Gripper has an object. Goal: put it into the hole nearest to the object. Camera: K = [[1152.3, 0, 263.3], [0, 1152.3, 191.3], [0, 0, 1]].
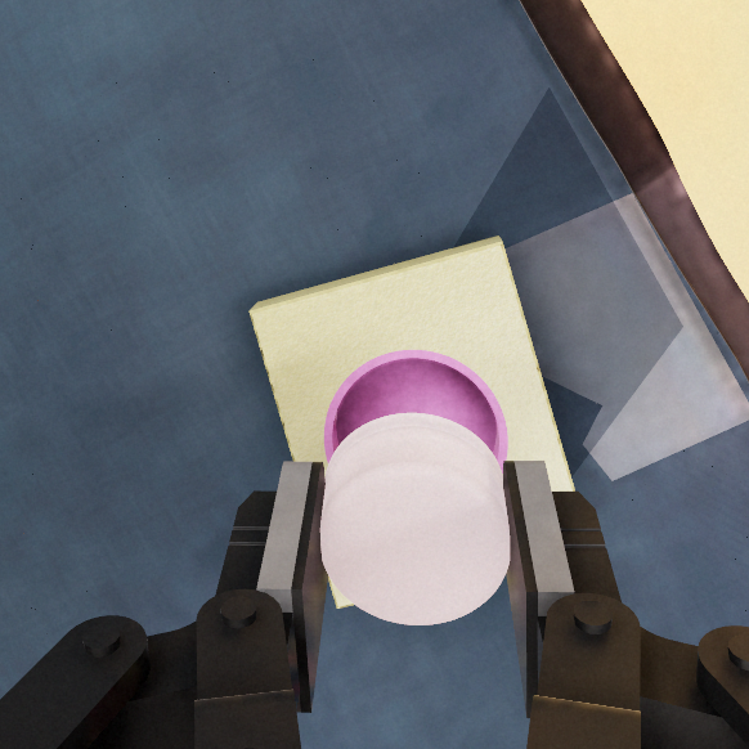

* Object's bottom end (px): [413, 491]
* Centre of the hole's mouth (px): [414, 440]
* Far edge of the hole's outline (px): [411, 521]
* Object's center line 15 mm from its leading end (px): [414, 542]
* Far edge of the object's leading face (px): [409, 566]
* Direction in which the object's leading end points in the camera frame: [0.12, -0.33, 0.94]
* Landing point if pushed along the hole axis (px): [416, 438]
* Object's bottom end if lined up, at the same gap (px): [412, 492]
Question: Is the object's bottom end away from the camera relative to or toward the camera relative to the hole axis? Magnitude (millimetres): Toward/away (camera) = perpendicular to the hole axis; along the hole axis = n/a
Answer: 0 mm
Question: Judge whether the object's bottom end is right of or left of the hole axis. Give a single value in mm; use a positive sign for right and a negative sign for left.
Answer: 0
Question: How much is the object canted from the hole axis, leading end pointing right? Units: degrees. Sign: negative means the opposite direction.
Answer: -2
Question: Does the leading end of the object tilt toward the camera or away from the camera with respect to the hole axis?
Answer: Toward
